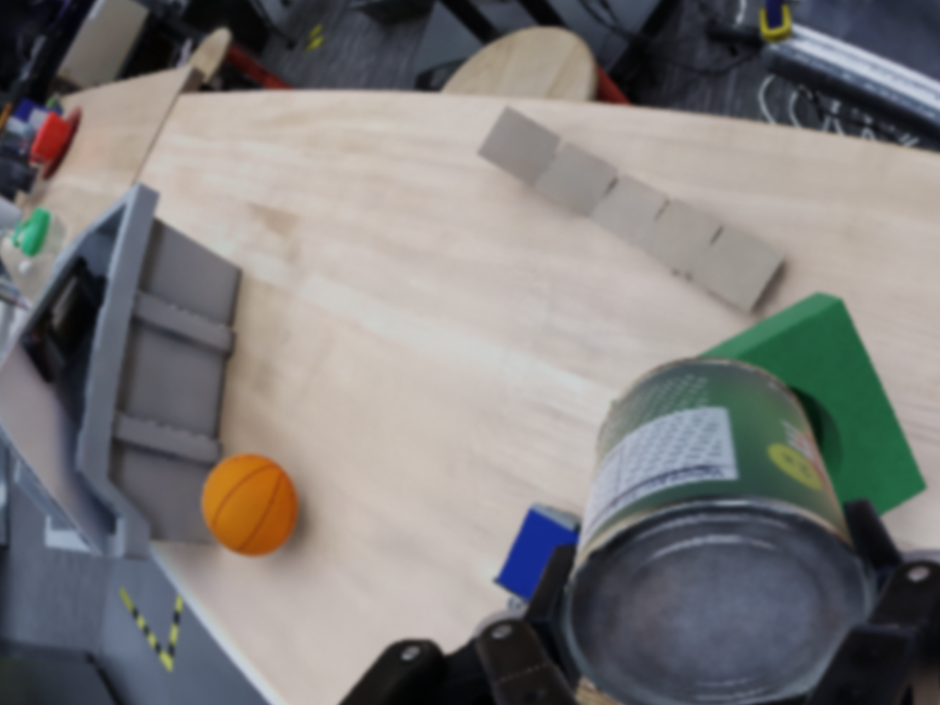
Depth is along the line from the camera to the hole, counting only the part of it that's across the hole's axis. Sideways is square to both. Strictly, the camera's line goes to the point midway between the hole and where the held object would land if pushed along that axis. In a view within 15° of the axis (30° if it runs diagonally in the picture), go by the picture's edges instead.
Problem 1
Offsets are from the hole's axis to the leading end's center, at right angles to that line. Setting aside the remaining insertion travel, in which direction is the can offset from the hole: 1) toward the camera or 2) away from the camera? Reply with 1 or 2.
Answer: 1
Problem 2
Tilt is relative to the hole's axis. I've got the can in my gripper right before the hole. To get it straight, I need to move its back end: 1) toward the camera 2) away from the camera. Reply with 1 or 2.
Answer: 1
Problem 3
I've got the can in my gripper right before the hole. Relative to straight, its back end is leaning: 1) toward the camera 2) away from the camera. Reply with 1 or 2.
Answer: 2
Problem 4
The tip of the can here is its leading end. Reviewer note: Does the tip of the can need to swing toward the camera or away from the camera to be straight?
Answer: The tip needs to swing 10° away from the camera.
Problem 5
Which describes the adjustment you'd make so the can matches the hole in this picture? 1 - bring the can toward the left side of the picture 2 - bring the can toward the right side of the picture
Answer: 2
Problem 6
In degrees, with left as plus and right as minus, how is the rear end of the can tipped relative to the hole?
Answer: +7°
